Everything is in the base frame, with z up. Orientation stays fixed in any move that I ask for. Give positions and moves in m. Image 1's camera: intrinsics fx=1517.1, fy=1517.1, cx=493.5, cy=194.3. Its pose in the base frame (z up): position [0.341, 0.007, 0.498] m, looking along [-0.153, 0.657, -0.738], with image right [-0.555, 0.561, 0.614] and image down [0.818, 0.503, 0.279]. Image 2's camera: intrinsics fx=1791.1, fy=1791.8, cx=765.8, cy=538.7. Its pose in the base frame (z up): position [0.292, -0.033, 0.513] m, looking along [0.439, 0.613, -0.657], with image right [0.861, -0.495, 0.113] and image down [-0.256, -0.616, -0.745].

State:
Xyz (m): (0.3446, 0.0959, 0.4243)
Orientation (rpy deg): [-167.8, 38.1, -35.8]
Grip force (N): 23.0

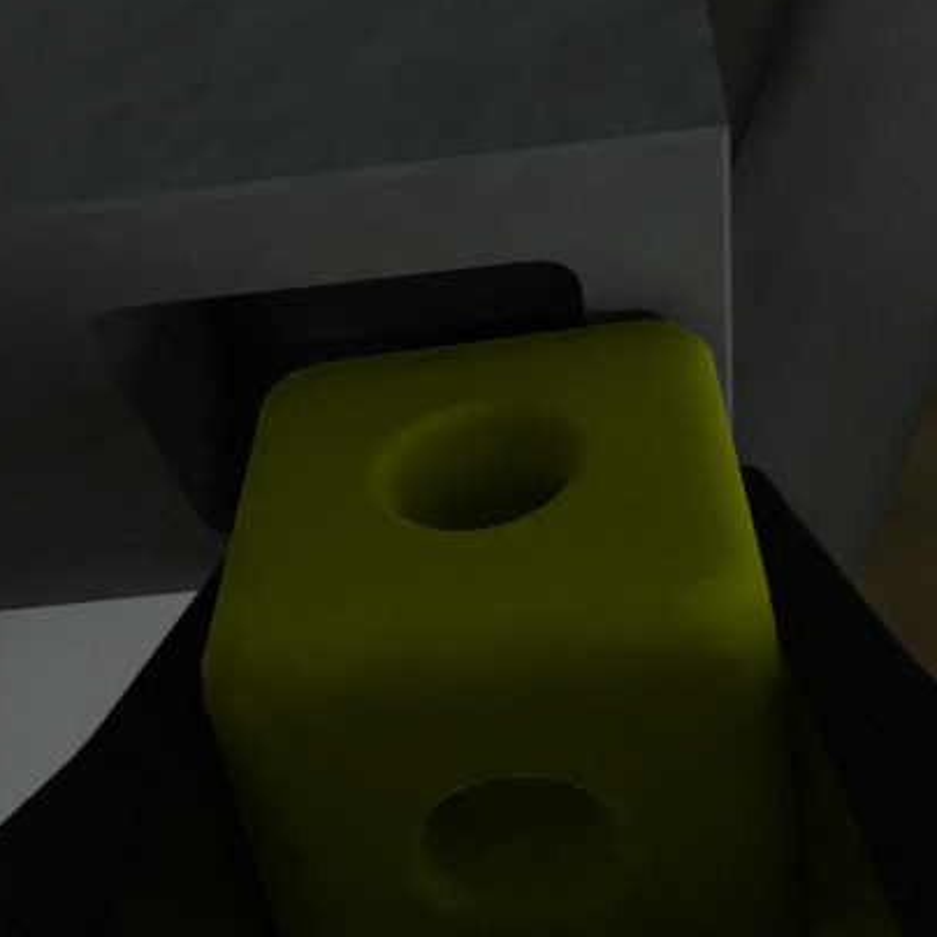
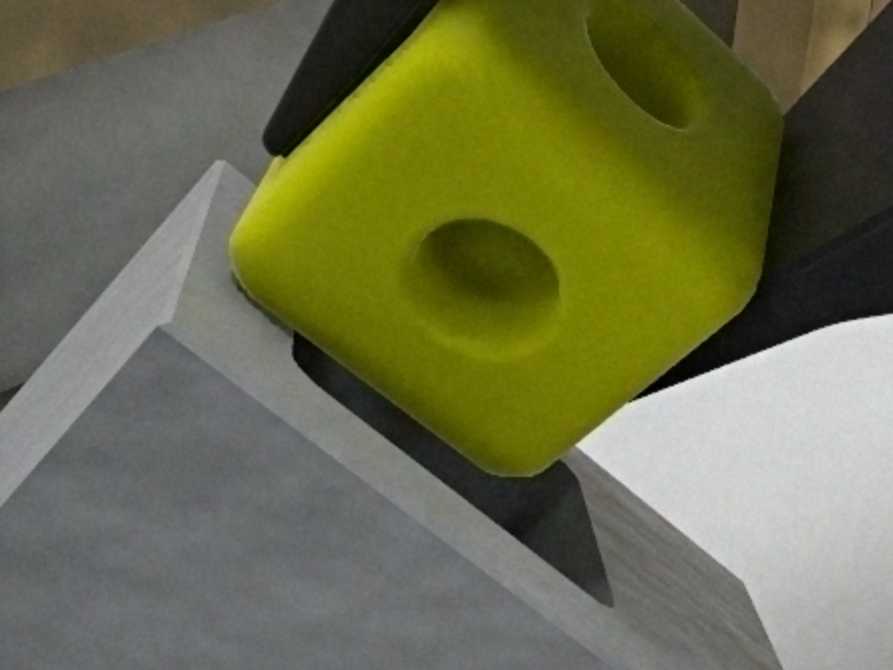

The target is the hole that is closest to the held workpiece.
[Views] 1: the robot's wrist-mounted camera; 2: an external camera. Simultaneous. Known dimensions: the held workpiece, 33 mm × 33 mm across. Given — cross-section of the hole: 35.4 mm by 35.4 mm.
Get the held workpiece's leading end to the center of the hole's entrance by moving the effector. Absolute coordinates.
(0.3451, 0.0863, 0.4154)
